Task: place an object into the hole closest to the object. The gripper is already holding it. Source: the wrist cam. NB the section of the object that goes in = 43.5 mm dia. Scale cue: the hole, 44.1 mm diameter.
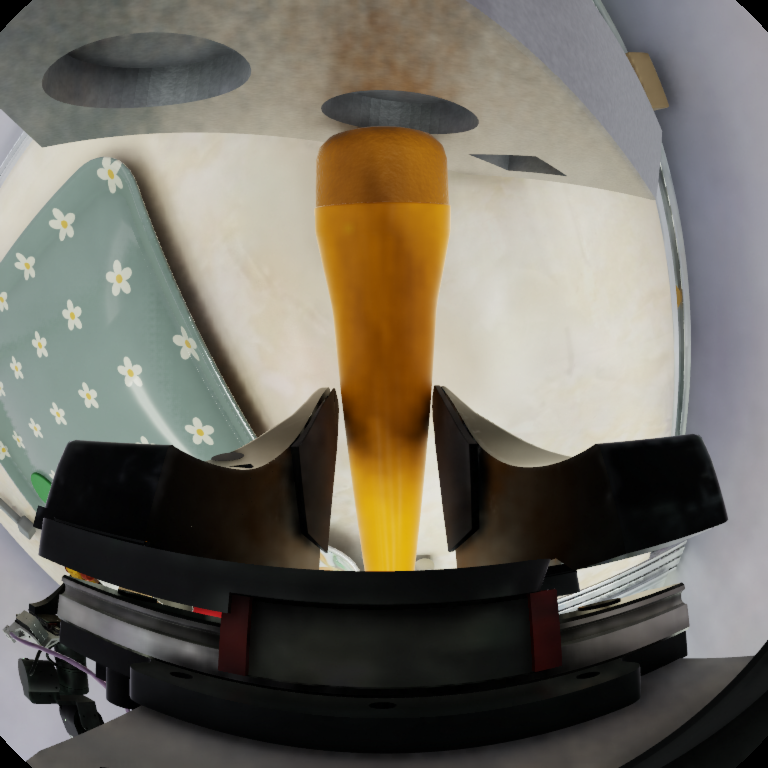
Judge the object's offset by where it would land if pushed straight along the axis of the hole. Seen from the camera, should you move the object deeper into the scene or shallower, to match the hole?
Shallower
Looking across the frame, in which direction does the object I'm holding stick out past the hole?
To the left.
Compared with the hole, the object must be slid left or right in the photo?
Right
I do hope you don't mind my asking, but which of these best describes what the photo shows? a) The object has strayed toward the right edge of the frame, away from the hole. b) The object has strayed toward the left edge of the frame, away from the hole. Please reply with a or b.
b
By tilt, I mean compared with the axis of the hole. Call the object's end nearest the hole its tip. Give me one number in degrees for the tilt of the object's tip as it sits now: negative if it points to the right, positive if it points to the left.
+6°
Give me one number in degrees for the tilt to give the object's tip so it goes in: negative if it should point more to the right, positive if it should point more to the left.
-6°
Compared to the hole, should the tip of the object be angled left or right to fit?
Right.
